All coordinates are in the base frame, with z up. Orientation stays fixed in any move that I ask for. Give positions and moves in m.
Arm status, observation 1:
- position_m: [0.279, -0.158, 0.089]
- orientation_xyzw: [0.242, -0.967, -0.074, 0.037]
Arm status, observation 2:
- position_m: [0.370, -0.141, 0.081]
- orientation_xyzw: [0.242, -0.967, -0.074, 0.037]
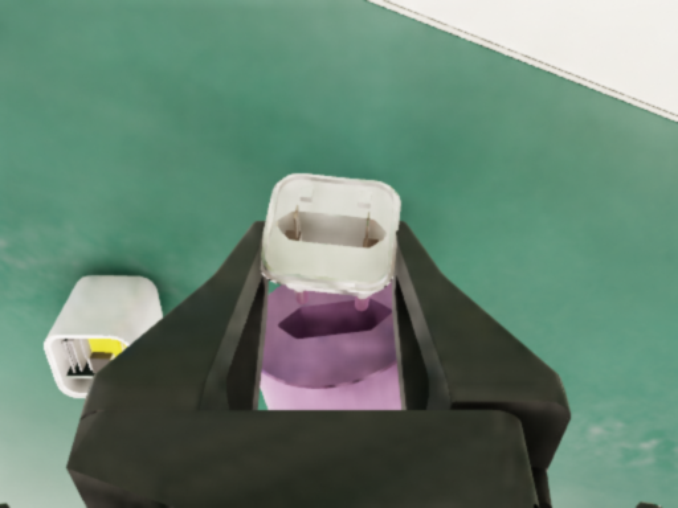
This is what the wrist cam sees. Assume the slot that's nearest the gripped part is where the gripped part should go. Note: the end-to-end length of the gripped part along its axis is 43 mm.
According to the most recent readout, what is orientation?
[0.242, -0.967, -0.074, 0.037]
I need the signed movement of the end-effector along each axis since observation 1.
[0.091, 0.017, -0.008]
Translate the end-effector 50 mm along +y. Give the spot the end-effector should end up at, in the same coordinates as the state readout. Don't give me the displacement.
[0.370, -0.091, 0.081]
